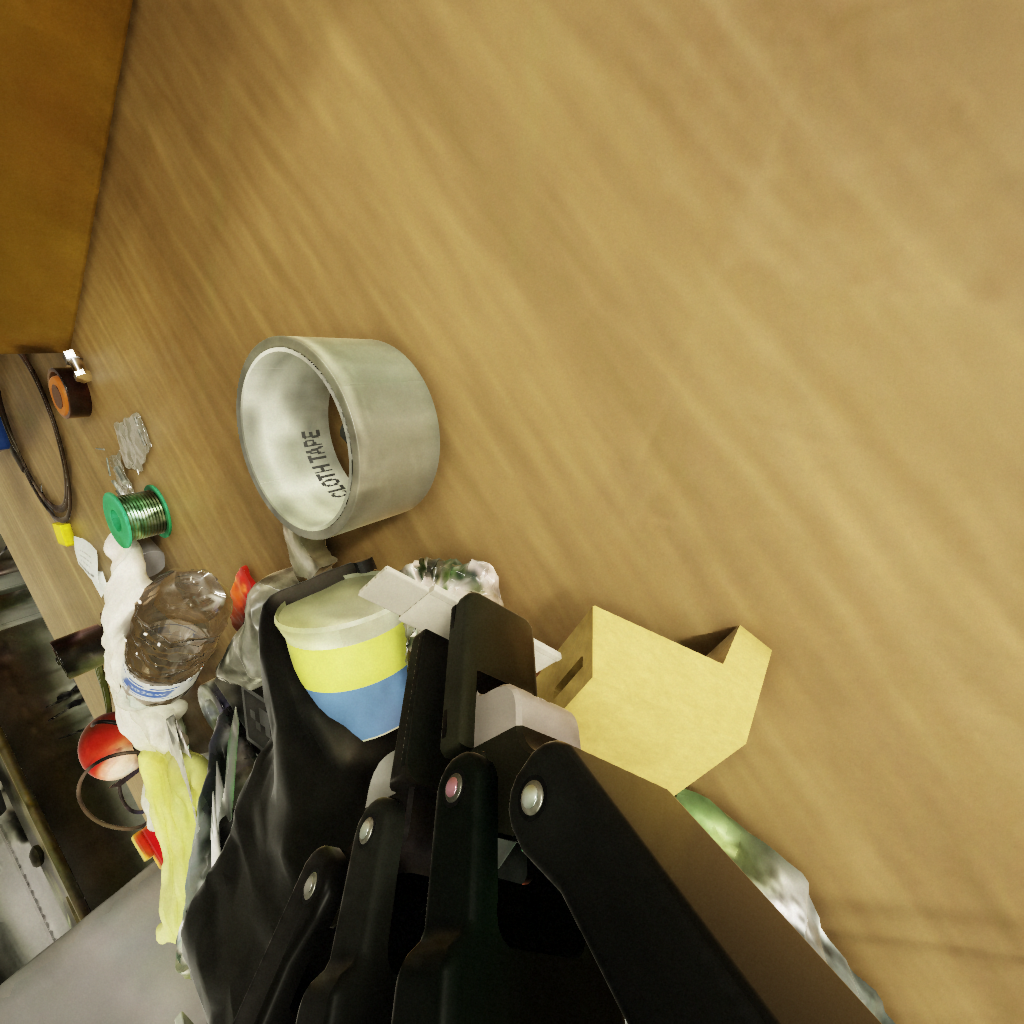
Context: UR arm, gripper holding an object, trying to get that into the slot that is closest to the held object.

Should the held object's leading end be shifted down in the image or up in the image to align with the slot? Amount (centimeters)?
0.0 cm
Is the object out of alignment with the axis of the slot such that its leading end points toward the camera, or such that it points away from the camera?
away
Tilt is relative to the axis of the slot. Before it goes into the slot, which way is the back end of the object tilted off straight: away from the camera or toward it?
The back end is tilted 23° toward the camera.
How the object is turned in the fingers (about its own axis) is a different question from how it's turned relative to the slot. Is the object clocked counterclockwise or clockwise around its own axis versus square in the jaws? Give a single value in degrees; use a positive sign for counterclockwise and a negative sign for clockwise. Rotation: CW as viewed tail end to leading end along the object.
1
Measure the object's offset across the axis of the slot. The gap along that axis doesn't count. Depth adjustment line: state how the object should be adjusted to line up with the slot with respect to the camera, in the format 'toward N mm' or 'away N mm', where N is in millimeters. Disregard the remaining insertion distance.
toward 2 mm
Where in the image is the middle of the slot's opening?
[567, 678]
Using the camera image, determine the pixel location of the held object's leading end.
[542, 667]
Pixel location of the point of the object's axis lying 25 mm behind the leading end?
[474, 632]
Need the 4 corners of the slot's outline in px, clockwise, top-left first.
[583, 654], [582, 666], [552, 701], [553, 688]
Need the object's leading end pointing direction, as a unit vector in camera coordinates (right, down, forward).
[0.73, 0.51, 0.46]
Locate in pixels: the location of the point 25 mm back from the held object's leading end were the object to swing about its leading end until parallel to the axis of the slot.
[461, 632]
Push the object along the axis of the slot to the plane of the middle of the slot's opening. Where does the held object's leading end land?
[565, 677]
